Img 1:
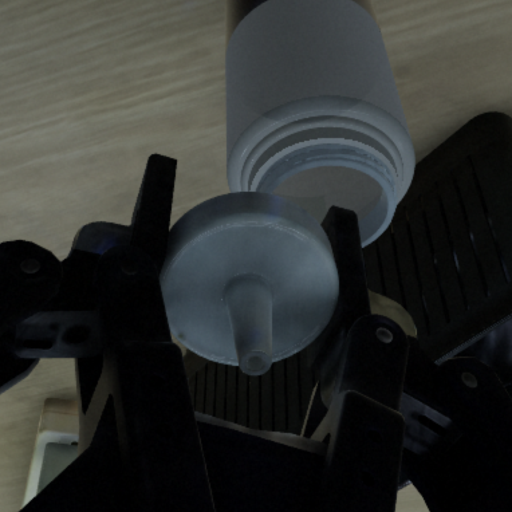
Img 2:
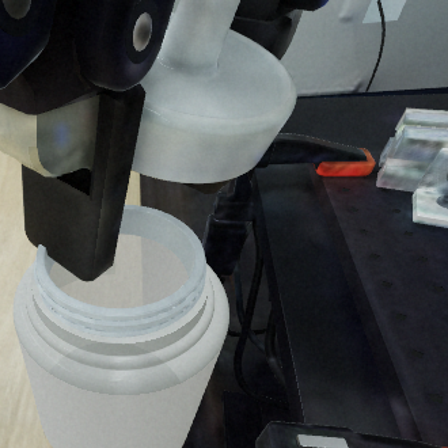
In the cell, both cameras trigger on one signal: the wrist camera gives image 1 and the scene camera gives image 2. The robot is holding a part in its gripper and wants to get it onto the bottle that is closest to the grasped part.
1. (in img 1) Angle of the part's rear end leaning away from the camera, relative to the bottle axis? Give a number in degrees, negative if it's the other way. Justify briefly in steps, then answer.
Leading end at (245,269)
30 mm back along its center line: (254,351)
If it were straight, that would be at (249,382)
The difference has a component of 24.7 px toward the camera
At about 2.95 px/mm, that's 24.7 / 2.95 = 8.4 mm
Its rear end leans asin(8.4 / 30) = 16° that way, so its leading end points away from the camera
Answer: -16
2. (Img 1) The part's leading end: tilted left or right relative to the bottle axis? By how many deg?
3° left
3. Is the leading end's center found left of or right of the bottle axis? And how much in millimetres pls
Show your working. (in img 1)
Leading end at (245,269), bottle at (326,212)
Gap along the axis ≈ 19.2 mm
Pushed straight on, it lands at (243,210)
Its miss has a component of 82.1 px left
Scale that way ≈ 4.09 px/mm
Offset = 82.1 / 4.09 = 20.1 mm
Answer: 20.1 mm left
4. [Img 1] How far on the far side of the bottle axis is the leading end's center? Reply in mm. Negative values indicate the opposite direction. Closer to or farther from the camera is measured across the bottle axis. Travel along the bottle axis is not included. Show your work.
Img 1: leading end at (245,269), bottle at (326,212)
Img 2: leading end at (162,115), bottle at (116,251)
Let g be the gap along the axis, d the offset away from img 1's camera, and s the offset to the right in img 1
s ≈ -20.1 mm
In img 1 it looks 10.3 mm out along the axis: 0.71 g + 0.7 d + 0.05 s = 10.3
In img 2 it looks 7.9 mm across the axis (right is positive): -0.97 d - 0.24 s = 7.9
Solving: g = 19.0 mm, d = -3.2 mm
Answer: -3.2
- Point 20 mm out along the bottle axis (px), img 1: (334,274)
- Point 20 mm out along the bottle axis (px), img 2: (120,162)
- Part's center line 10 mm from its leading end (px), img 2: (184,62)
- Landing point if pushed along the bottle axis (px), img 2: (153,198)
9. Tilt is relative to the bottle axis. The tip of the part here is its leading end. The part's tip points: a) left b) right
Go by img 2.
a
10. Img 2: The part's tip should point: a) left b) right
b
